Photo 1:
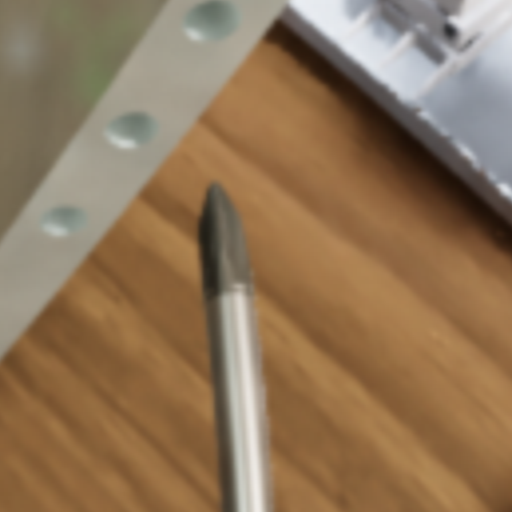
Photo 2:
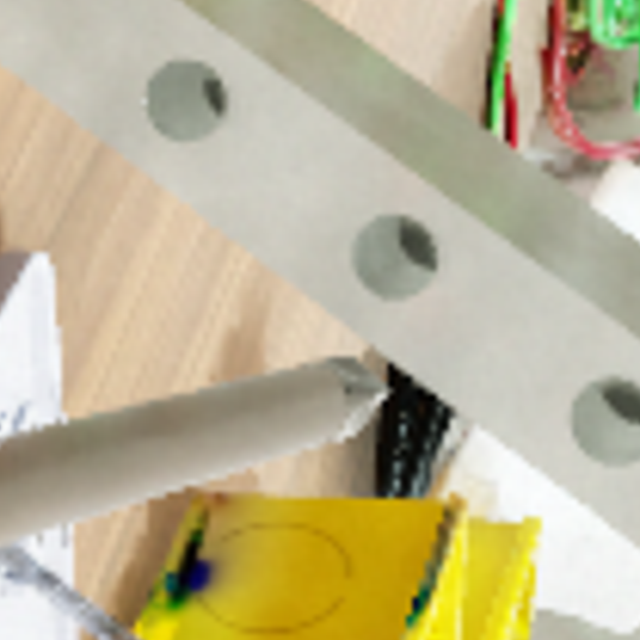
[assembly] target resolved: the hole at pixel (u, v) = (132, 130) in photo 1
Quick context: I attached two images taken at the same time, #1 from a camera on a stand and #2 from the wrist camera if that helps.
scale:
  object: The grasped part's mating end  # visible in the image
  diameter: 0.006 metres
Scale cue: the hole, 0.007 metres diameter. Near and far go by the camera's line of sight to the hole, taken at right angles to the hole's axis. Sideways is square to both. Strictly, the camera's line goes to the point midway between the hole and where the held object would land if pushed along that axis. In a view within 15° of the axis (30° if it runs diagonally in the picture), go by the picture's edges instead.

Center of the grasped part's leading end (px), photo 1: (214, 183)
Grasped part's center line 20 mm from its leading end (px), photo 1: (233, 344)
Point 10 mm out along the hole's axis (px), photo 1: (144, 197)
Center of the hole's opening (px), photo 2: (394, 256)
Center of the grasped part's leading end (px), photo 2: (377, 386)
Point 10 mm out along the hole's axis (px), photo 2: (369, 271)
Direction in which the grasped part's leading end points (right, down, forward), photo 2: [0.47, 0.06, 0.88]
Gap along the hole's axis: 10.2 mm
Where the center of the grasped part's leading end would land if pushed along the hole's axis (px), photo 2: (401, 366)
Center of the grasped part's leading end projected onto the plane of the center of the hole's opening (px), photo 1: (199, 114)

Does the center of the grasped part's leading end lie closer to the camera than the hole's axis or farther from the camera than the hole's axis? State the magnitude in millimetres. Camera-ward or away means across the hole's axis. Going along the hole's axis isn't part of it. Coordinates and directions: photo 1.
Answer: 0.7 mm closer

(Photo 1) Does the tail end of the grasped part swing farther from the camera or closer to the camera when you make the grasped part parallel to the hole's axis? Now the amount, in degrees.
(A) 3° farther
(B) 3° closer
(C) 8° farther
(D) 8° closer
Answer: D

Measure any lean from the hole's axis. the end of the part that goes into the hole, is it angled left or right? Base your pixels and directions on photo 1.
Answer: right

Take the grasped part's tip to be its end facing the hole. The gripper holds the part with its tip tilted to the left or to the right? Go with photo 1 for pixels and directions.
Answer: The tip is tilted to the right.

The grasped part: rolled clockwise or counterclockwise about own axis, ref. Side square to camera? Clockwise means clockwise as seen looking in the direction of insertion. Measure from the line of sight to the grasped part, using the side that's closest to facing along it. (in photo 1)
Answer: Clockwise
